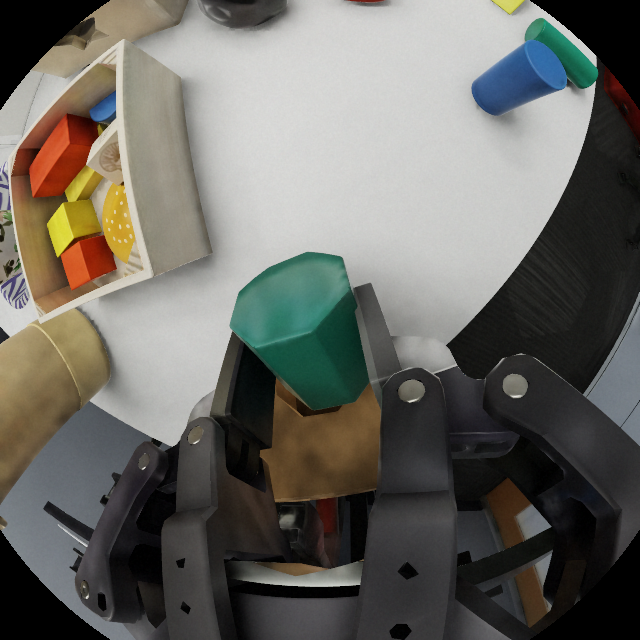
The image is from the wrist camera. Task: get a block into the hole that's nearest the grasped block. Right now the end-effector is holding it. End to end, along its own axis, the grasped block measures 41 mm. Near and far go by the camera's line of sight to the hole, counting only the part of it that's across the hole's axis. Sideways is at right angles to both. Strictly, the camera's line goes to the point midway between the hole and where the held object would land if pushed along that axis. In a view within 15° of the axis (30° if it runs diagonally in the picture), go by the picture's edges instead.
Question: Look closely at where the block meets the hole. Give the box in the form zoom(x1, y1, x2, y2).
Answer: zoom(260, 240, 520, 500)
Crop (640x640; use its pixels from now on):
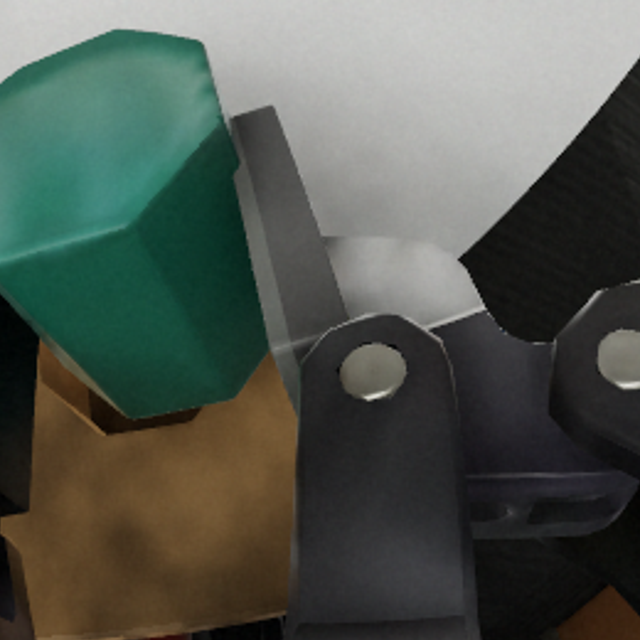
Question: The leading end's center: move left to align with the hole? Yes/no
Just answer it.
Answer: yes
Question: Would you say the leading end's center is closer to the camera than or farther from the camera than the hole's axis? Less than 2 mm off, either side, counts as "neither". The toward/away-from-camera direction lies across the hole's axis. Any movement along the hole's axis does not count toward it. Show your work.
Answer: Leading end at [168, 310], hole at [130, 329]
Gap along the axis ≈ 11.9 mm
Pushed straight in, it lands at [187, 339]
Its miss has a component of 41.7 px closer to the camera
Scale that way ≈ 4.76 px/mm
Offset = 41.7 / 4.76 = 8.8 mm
=> closer
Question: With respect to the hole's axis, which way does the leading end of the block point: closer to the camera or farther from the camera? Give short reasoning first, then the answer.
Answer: Leading end at [168, 310]
30 mm back along its center line: [91, 185]
If it were straight, that would be at [99, 203]
The difference has a component of 21.7 px farther from the camera
At about 5.67 px/mm, that's 21.7 / 5.67 = 3.8 mm
Its back end leans asin(3.8 / 30) = 7° that way, so its leading end points closer to the camera
=> closer
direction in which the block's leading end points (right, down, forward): [0.35, 0.66, 0.66]
